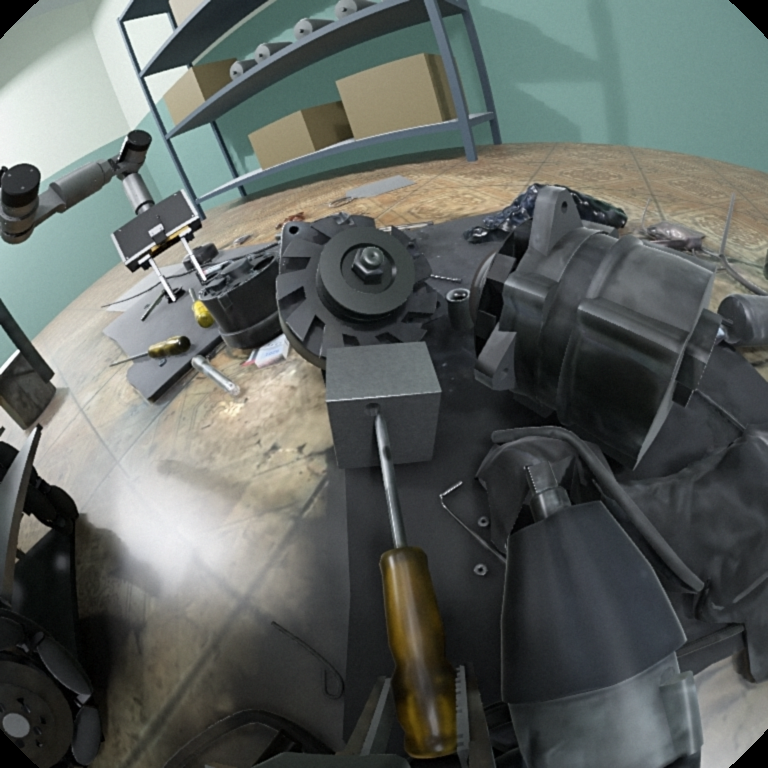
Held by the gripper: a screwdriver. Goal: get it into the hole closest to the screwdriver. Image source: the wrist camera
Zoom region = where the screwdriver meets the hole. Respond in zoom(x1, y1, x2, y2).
zoom(320, 370, 420, 470)
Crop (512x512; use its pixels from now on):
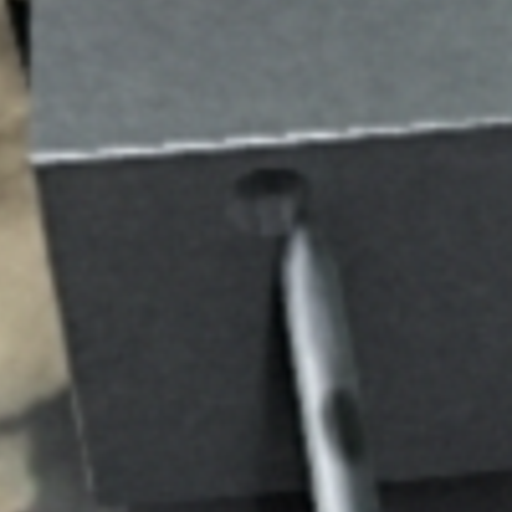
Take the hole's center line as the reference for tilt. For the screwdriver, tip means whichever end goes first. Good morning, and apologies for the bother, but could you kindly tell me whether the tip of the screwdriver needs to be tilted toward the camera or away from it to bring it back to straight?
Away
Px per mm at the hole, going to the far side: 6.0
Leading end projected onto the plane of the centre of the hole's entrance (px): (298, 200)
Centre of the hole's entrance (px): (271, 202)
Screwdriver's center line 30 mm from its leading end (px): (335, 426)
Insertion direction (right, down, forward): [-0.11, -0.66, 0.74]
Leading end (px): (299, 212)
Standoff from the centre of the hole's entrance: 2 mm
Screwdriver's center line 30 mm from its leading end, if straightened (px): (327, 416)
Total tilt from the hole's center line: 4°
